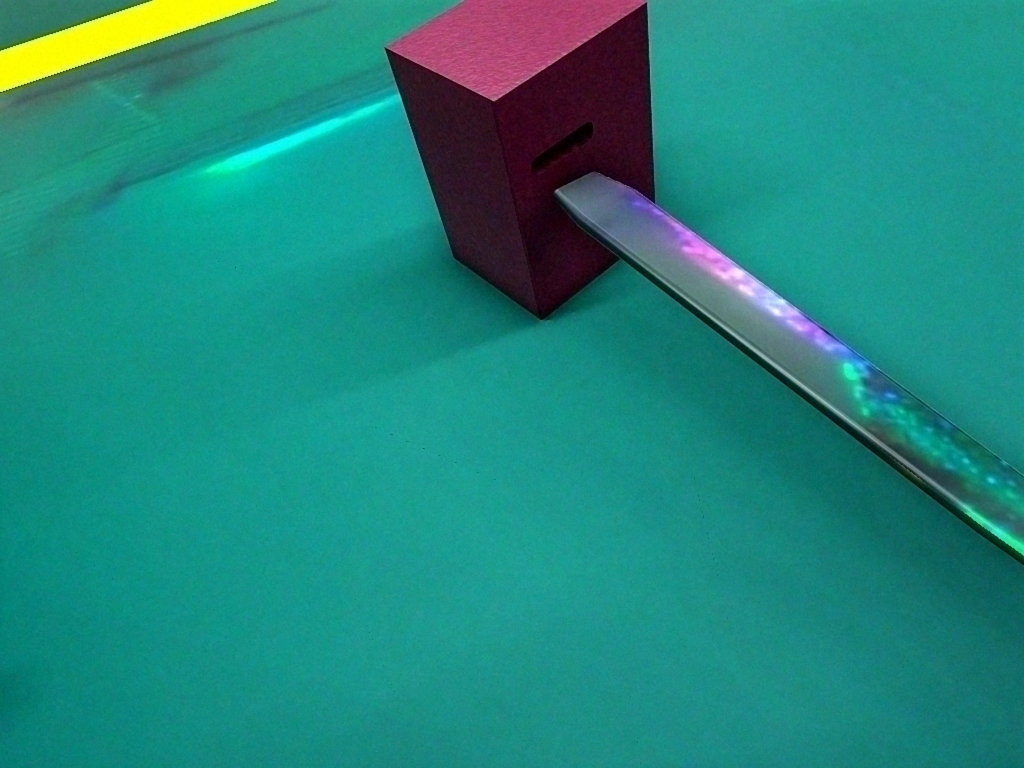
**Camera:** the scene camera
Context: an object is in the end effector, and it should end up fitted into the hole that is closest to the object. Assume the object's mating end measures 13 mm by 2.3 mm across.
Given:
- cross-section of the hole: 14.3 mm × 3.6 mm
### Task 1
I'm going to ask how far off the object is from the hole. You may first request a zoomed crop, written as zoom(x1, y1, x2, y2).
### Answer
zoom(450, 20, 820, 390)
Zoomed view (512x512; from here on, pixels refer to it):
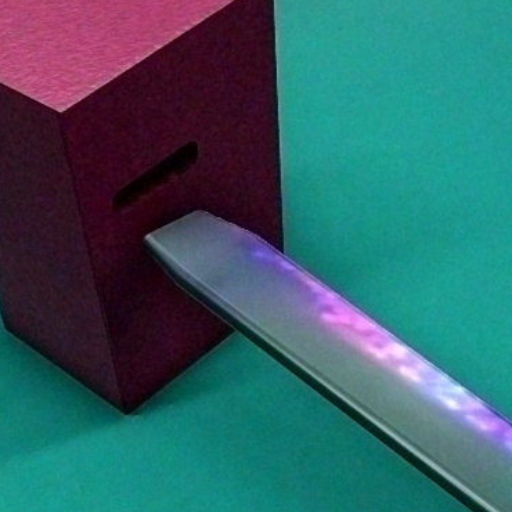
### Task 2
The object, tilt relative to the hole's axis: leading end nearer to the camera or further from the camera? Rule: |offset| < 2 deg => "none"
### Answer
nearer
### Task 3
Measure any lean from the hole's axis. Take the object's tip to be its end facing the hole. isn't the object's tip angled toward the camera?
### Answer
yes
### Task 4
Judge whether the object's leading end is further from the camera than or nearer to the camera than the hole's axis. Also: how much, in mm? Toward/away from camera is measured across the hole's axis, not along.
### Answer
further, 3.7 mm
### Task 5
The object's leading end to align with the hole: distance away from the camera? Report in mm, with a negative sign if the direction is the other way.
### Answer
-3.7
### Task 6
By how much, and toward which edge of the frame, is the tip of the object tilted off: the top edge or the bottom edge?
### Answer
7° toward the top edge
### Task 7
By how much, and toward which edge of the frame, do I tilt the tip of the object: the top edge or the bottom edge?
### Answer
7° toward the bottom edge
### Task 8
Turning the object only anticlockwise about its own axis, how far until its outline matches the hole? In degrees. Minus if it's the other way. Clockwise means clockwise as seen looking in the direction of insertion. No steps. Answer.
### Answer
9
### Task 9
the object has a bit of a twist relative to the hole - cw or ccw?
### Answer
cw
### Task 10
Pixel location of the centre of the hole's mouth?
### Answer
(156, 178)
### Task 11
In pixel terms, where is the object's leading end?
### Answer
(172, 227)
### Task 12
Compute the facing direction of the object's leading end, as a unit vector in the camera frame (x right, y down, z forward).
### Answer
[-0.62, -0.62, 0.48]
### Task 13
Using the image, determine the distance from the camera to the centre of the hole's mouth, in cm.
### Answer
13.1 cm
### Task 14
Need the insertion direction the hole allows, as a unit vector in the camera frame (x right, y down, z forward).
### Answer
[-0.64, -0.52, 0.56]
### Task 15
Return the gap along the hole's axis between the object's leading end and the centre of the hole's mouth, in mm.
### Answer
2.8 mm
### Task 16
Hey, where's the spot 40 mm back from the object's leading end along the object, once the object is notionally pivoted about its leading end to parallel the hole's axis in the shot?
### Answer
(441, 372)
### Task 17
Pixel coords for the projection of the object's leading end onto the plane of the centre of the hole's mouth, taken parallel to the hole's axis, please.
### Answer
(157, 219)
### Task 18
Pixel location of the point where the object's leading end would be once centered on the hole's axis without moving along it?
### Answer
(171, 186)
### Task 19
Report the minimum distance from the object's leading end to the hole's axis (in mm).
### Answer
5.6 mm
